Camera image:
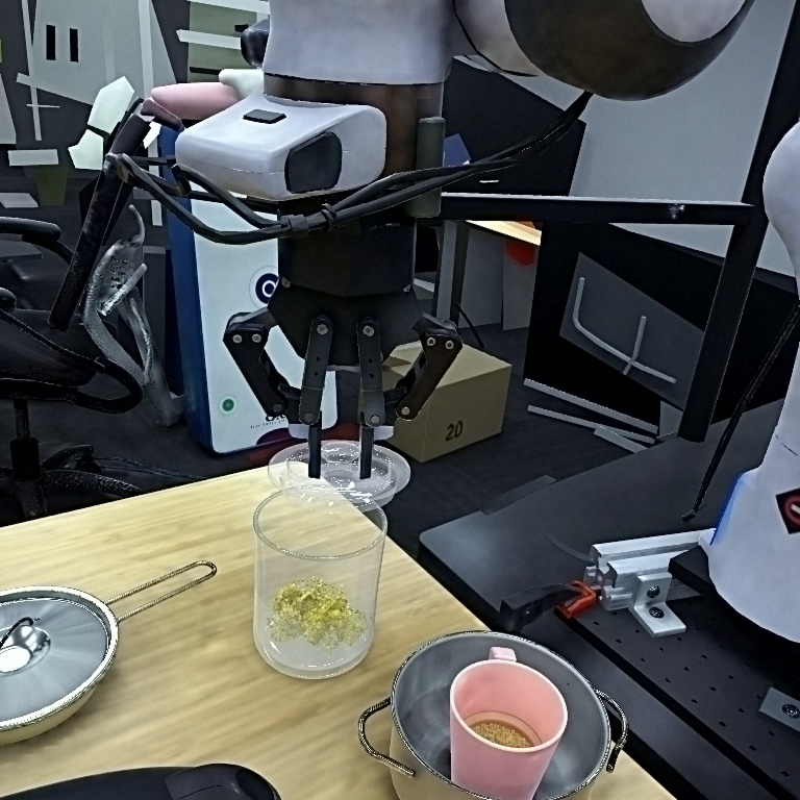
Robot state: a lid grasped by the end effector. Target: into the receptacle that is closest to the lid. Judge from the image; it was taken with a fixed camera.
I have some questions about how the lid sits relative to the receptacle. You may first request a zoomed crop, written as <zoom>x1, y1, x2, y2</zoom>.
<zoom>130, 330, 440, 640</zoom>
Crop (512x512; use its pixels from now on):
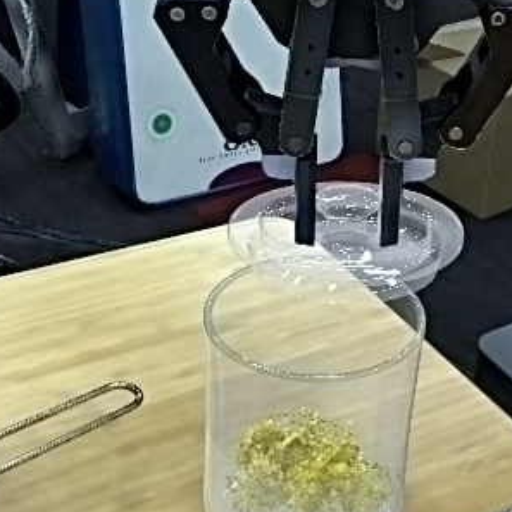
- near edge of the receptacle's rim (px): (310, 373)
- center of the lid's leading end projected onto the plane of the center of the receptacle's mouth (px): (341, 316)
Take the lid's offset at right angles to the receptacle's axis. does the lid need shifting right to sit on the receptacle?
no
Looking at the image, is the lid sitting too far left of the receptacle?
No
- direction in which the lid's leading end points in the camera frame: [-0.06, 0.96, 0.28]
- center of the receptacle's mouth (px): (315, 311)
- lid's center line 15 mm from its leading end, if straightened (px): (347, 230)
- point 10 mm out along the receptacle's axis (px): (317, 289)
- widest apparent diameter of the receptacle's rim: 208 px
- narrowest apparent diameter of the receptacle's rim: 115 px
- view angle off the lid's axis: 67°
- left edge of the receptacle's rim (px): (210, 305)
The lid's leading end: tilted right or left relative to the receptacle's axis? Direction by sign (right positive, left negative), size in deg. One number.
2
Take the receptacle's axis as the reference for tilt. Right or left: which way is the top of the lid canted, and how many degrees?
Left, 2 degrees
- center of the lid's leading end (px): (345, 265)
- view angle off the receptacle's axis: 57°
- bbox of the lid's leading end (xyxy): [251, 230, 437, 304]
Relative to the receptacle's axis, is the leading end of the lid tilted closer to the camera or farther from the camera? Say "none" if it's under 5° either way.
closer
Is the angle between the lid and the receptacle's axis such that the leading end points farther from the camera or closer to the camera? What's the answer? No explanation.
closer
